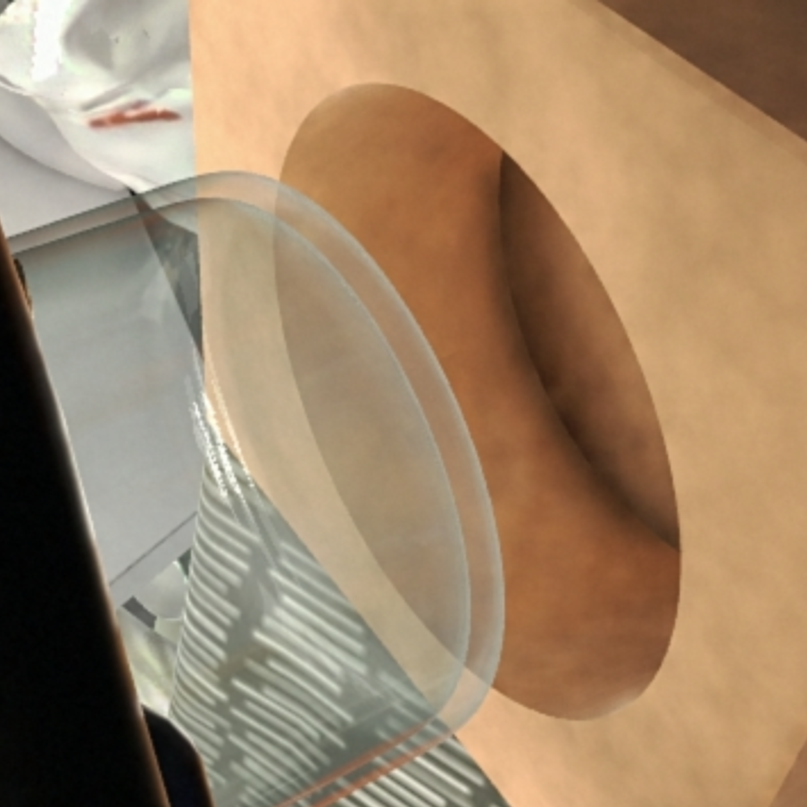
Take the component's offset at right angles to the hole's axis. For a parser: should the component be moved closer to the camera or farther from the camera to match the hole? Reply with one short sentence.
It should be moved closer to the camera.
